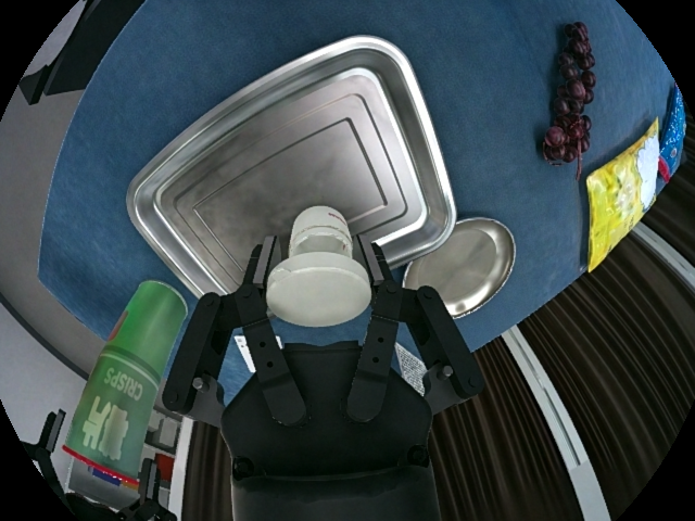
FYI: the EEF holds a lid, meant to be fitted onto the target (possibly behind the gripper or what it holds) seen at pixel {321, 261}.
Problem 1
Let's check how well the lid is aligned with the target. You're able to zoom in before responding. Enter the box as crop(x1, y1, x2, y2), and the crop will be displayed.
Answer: crop(200, 140, 400, 340)
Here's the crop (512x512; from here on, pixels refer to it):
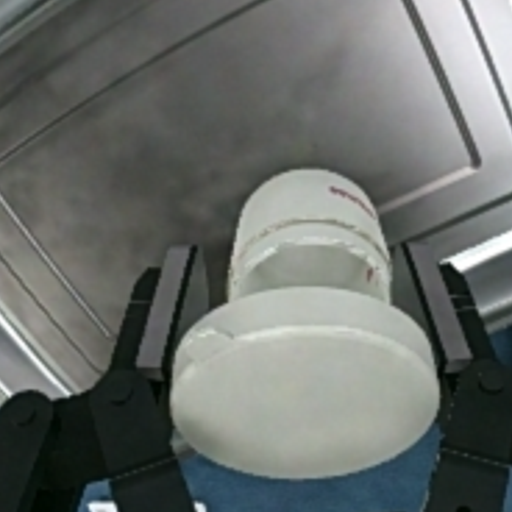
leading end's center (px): (303, 375)
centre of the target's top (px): (312, 312)
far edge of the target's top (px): (314, 376)
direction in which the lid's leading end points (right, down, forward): [-0.11, -0.74, 0.66]
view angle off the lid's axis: 53.7°
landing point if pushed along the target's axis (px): (300, 267)
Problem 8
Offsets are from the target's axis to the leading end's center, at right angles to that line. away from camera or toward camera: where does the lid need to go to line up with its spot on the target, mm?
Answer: away from camera, 14.2 mm
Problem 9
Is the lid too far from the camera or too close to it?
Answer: Too close to the camera, by 14.2 mm.
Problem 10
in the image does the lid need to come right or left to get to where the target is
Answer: right
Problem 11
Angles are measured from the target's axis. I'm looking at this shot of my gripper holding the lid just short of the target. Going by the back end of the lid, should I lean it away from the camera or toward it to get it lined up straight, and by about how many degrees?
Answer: Toward the camera, 13.2°
